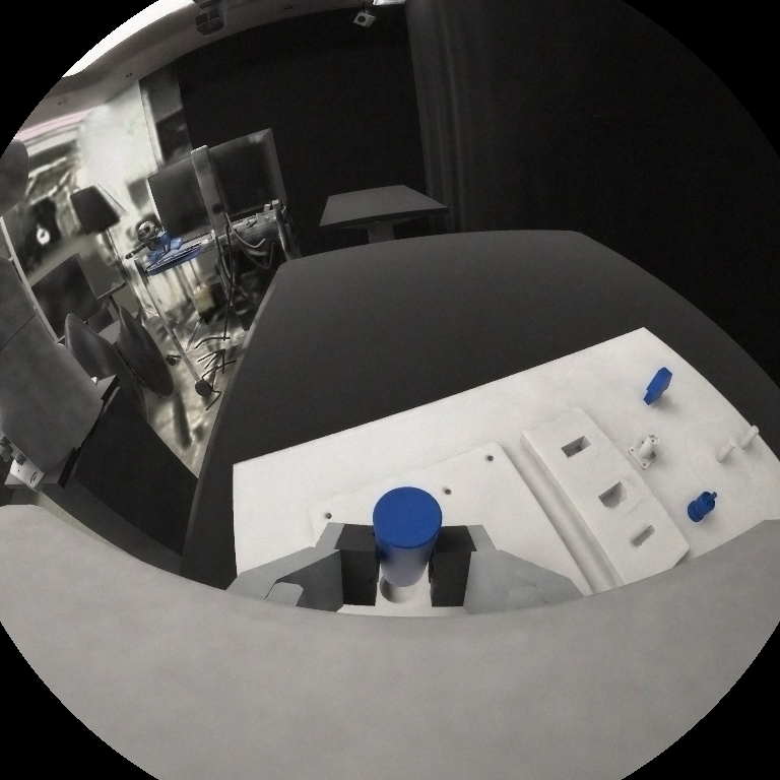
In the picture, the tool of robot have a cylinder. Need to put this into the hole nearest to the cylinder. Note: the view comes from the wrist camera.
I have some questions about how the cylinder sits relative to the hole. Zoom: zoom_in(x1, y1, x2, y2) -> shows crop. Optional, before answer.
zoom_in(330, 500, 450, 620)
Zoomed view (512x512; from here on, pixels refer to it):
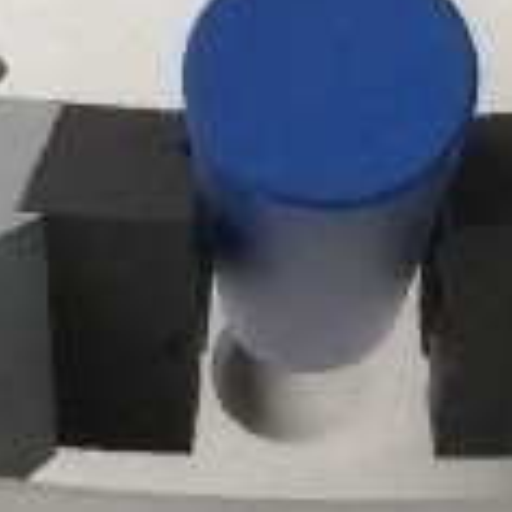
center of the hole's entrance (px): (293, 365)
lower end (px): (311, 287)
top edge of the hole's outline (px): (292, 290)
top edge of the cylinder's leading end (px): (309, 203)
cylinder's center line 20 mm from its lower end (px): (317, 223)
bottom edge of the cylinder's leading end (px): (312, 374)
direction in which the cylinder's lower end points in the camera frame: [0.01, 0.72, 0.69]
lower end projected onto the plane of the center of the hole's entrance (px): (333, 348)
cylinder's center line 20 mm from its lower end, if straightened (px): (287, 222)
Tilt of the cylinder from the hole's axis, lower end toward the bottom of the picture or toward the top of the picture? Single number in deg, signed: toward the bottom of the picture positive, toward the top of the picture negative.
0
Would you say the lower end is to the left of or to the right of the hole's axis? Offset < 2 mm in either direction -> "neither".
right
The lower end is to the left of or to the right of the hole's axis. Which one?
right
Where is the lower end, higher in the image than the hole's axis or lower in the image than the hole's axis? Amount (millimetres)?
1.7 mm higher
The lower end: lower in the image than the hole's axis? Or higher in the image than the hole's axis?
higher
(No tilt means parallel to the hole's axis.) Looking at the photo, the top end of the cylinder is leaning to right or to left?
right
